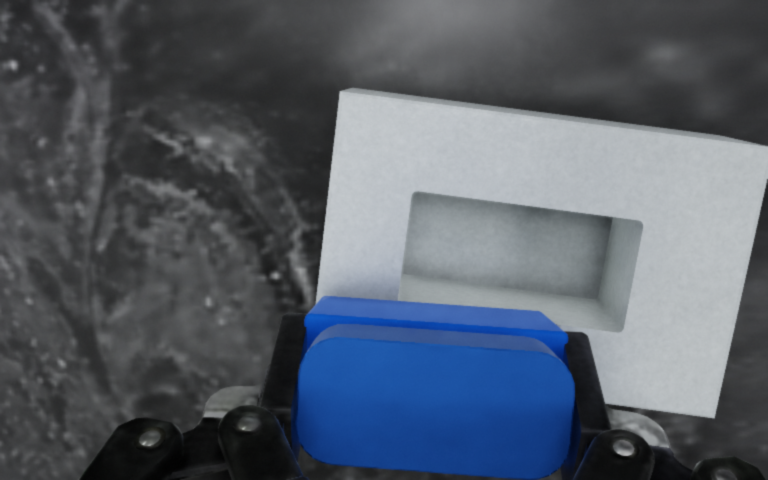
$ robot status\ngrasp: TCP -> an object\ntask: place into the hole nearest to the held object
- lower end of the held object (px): (427, 357)
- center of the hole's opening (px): (518, 262)
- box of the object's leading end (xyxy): [313, 295, 543, 420]
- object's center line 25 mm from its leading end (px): (430, 376)
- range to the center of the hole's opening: 23.9 cm
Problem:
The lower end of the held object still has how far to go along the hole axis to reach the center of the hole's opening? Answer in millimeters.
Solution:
Can't tell exactly when looking along the axis: probably 0 to 7 mm. A look from the side would settle it.
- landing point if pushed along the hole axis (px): (427, 354)
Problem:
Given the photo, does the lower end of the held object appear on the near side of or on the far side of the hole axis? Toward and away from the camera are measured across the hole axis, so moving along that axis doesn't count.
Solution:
far side
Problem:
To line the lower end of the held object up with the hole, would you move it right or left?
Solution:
right
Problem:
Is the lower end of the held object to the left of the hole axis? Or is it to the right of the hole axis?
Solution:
left
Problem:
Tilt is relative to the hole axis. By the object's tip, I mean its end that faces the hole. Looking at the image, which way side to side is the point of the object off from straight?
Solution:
Left
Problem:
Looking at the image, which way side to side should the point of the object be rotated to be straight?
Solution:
Right
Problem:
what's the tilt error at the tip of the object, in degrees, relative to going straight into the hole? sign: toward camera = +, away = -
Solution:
-8°
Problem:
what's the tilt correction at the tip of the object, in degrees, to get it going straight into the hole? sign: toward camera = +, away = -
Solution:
+8°
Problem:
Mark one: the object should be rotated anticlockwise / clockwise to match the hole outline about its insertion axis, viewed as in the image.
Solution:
clockwise
